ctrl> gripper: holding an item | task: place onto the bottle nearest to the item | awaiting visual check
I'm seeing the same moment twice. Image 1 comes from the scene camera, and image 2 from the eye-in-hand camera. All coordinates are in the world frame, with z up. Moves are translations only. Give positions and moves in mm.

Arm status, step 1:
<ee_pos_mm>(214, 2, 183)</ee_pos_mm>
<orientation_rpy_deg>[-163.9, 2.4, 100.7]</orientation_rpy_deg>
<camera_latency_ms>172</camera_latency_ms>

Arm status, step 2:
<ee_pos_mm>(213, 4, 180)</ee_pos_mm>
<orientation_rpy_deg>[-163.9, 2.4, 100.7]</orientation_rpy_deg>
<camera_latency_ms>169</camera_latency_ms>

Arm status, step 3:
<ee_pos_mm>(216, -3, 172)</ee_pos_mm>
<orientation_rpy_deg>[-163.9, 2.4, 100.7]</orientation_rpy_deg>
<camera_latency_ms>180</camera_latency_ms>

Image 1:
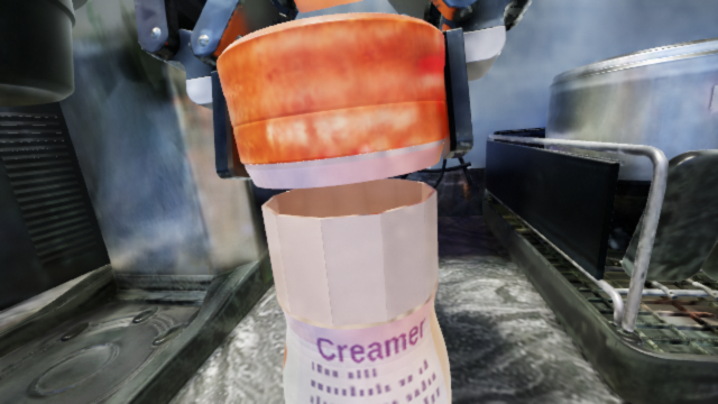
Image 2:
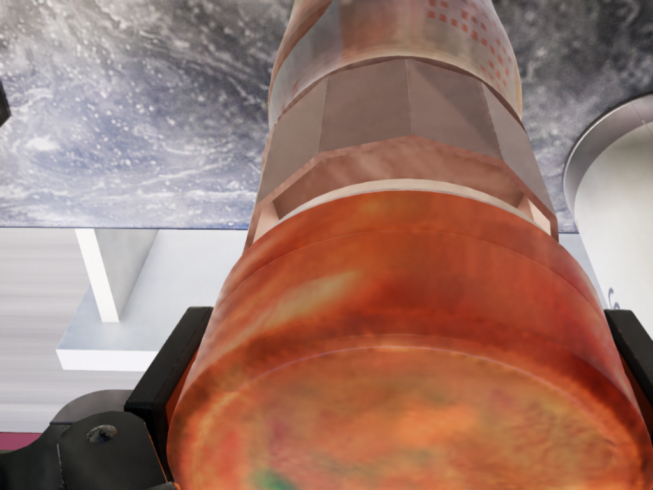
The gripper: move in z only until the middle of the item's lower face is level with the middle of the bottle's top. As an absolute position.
(216, -3, 162)
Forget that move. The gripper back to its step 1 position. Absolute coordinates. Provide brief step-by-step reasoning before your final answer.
Now at (216, -3, 172)
Move by (-2, 5, 11)
x: 216 - 2 = 214
y: -3 + 5 = 2
z: 172 + 11 = 183
So: (214, 2, 183)
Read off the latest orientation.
[-163.9, 2.4, 100.7]
